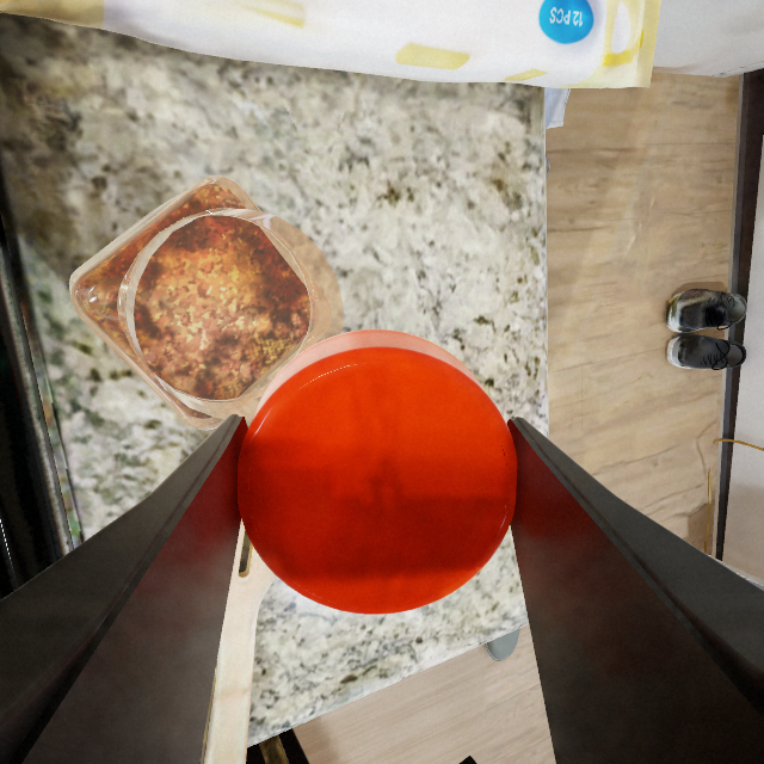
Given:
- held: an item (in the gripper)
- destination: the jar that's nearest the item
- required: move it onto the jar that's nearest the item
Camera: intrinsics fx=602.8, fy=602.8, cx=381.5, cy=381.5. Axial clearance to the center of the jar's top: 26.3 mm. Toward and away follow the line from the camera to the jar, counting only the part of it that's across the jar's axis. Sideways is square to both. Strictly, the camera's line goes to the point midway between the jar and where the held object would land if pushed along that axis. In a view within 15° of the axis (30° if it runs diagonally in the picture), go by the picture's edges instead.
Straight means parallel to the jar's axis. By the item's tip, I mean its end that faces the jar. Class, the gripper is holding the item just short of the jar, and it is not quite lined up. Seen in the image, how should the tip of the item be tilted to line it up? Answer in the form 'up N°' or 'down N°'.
down 13°

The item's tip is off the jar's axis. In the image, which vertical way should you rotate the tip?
Down

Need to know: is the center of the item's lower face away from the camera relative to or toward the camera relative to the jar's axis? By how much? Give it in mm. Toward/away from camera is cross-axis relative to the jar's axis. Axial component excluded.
33.4 mm away

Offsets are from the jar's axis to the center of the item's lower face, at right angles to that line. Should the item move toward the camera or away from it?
toward

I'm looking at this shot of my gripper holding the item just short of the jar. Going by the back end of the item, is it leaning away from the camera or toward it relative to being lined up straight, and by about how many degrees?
Toward the camera, 20°

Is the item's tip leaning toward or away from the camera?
It's leaning away from the camera.

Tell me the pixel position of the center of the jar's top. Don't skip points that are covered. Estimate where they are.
x=247, y=318

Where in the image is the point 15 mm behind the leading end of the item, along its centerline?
x=378, y=477

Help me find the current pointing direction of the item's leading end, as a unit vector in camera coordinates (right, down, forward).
[-0.06, -0.22, 0.97]

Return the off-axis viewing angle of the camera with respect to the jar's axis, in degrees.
15

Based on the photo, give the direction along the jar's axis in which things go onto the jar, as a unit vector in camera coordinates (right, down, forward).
[-0.45, -0.18, 0.87]

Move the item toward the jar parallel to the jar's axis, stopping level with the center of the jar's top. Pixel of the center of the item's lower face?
x=331, y=425

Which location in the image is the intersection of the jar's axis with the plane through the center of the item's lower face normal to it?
x=280, y=329
